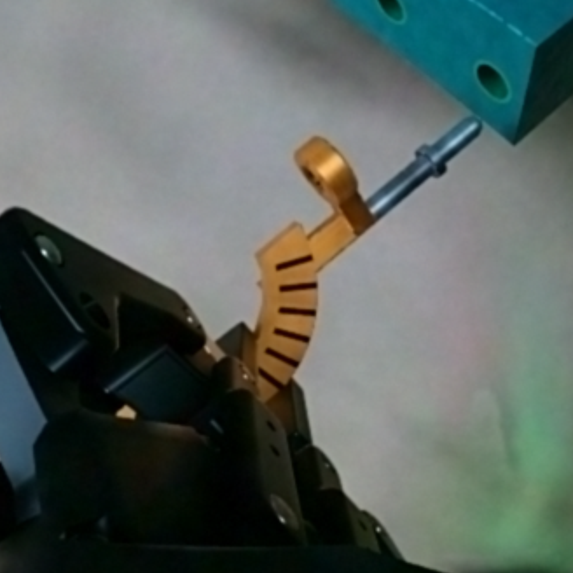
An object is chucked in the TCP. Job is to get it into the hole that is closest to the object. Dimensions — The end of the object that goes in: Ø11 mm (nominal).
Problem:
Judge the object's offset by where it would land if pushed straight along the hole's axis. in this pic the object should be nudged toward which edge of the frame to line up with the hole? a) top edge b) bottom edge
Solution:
a

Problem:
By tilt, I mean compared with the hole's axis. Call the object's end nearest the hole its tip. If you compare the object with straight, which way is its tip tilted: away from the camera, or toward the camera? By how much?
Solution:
Toward the camera, 3.5 degrees

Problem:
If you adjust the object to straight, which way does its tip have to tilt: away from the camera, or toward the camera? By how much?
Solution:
Away from the camera, 3.5 degrees

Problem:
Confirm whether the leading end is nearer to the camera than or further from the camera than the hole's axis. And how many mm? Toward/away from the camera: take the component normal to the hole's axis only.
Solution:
Further, 2.3 mm

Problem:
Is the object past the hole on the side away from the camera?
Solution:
Yes

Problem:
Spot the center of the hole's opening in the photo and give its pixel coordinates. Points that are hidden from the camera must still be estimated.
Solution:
[492, 81]

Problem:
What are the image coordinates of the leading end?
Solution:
[477, 121]

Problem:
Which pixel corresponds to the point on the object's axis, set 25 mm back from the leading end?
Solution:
[419, 170]

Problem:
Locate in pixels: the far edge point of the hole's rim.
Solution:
[484, 88]

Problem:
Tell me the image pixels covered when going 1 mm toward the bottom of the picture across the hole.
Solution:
3.2

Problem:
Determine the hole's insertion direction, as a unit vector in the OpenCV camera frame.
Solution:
[0.75, -0.62, 0.21]

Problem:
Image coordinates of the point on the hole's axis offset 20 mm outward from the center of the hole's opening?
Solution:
[448, 117]

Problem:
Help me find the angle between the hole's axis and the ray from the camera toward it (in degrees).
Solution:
59.3°

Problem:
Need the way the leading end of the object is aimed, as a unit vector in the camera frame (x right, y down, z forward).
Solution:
[0.76, -0.64, 0.15]

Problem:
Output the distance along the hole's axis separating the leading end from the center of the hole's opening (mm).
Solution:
12.0 mm

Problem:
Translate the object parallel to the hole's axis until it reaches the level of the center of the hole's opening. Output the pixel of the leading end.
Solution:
[503, 100]

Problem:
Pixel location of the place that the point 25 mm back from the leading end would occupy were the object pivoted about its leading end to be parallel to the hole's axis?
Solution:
[420, 169]

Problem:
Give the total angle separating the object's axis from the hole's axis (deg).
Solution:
3.5°
